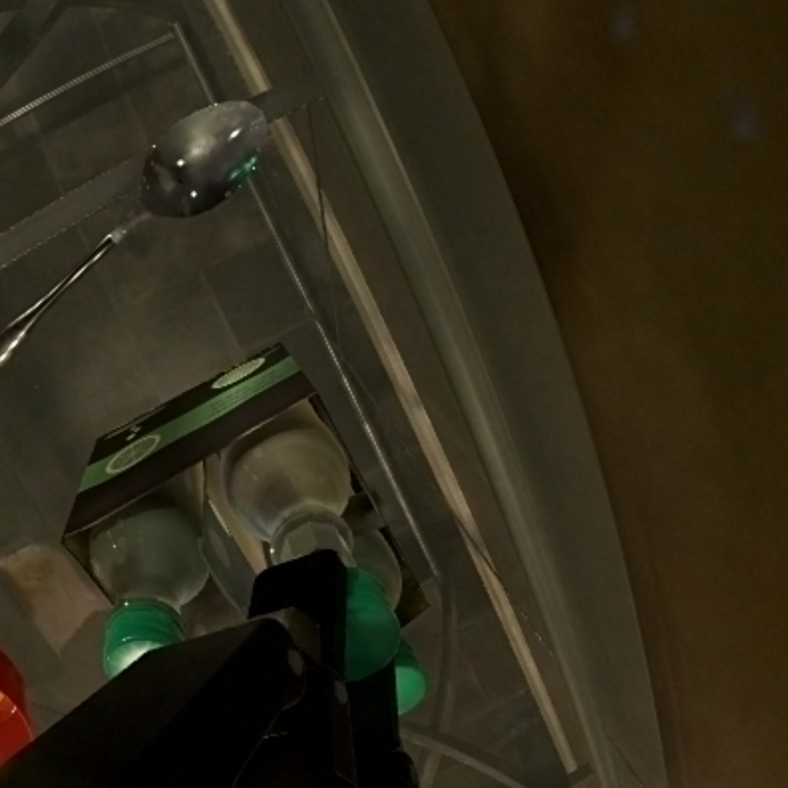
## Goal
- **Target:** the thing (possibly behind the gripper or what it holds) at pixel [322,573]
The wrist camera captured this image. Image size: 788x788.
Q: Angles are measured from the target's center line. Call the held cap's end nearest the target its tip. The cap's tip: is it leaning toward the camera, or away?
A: toward
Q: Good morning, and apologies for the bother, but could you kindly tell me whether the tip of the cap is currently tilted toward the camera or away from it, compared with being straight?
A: Toward
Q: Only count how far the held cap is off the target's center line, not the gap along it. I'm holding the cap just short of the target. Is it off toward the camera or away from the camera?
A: It's off toward the camera.
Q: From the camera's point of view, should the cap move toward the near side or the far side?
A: Toward the far side.
